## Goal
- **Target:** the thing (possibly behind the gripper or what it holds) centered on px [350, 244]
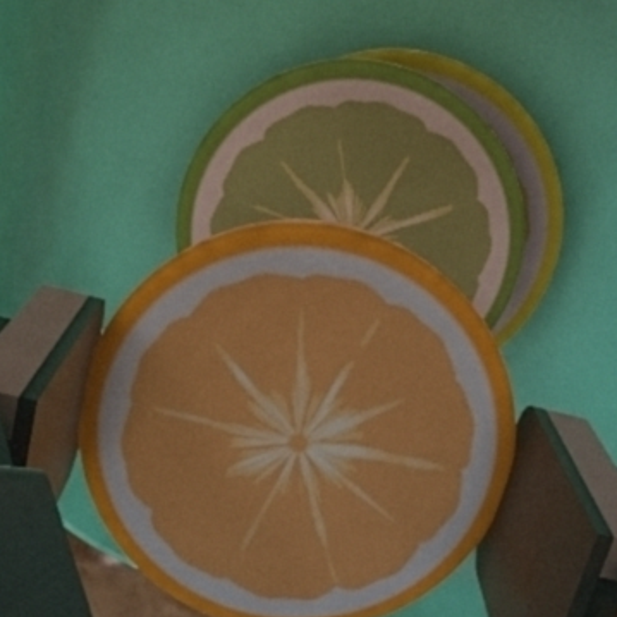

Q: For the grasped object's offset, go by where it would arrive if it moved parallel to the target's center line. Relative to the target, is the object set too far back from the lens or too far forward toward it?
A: Too far back from the lens, 11.0 mm.

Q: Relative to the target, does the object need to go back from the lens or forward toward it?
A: Forward toward the lens, 11.0 mm.

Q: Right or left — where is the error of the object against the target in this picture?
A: Left

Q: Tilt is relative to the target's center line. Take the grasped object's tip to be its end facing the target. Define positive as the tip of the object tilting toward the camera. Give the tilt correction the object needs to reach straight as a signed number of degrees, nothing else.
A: 5
